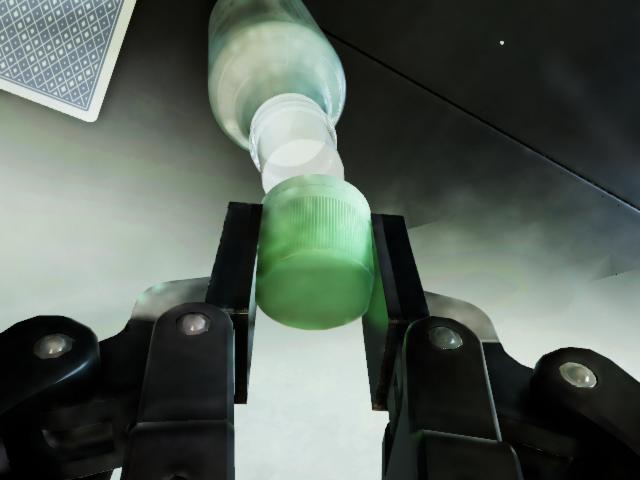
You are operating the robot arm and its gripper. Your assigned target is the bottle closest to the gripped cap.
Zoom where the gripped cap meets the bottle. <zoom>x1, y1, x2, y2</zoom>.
<zoom>170, 30, 460, 320</zoom>
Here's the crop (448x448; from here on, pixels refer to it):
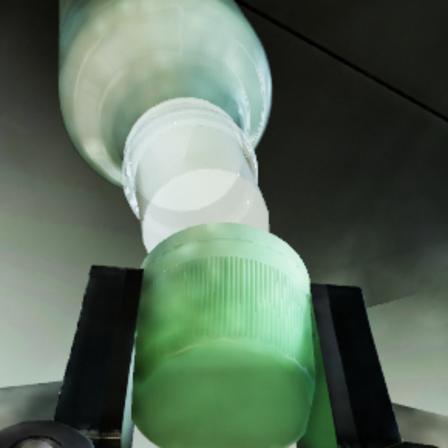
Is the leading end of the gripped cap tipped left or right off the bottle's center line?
Right
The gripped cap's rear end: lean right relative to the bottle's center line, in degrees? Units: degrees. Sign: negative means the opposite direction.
-11
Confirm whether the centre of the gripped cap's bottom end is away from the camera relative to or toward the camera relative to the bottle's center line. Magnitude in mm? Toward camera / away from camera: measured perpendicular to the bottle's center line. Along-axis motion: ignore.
0 mm
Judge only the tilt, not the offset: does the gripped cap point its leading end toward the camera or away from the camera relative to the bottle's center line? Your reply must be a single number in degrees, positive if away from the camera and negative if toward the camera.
-10
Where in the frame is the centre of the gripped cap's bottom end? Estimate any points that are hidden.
[223, 289]
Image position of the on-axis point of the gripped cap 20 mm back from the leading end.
[222, 393]
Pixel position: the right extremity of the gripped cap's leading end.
[309, 276]
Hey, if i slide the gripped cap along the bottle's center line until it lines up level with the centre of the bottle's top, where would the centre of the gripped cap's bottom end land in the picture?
[205, 227]
